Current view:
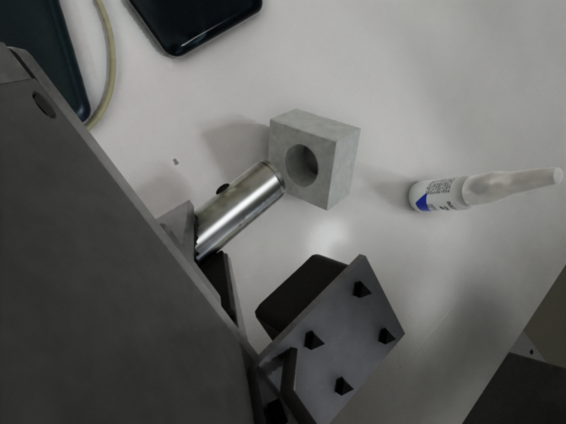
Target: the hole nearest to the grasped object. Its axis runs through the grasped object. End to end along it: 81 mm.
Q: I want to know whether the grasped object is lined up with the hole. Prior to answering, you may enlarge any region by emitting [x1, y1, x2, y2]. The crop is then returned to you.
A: [180, 110, 350, 280]
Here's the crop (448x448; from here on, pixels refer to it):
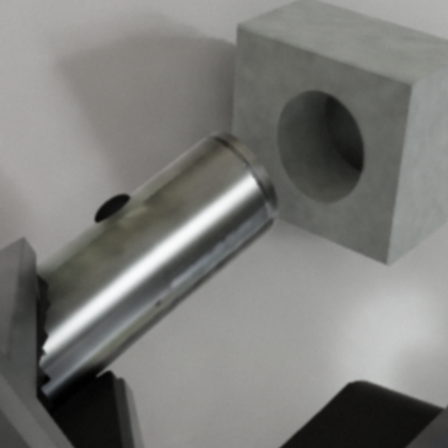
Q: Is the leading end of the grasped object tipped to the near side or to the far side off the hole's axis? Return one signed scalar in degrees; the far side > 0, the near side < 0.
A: -21
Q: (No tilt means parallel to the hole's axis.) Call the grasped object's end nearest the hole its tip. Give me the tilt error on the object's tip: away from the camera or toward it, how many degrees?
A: Toward the camera, 21°
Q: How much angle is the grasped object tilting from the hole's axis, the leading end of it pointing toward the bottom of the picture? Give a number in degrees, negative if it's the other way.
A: -7
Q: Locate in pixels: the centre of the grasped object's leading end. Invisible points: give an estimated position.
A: [244, 181]
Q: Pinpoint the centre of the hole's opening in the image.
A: [319, 148]
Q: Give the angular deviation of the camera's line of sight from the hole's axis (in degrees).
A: 41°
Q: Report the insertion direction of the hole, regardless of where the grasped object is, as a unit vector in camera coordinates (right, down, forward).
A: [0.60, -0.41, 0.69]
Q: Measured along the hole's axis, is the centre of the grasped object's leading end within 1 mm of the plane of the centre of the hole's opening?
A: no
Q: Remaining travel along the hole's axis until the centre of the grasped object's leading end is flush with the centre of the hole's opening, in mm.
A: 23.7 mm
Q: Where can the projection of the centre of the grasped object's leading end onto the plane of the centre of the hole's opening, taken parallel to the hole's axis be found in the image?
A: [315, 141]
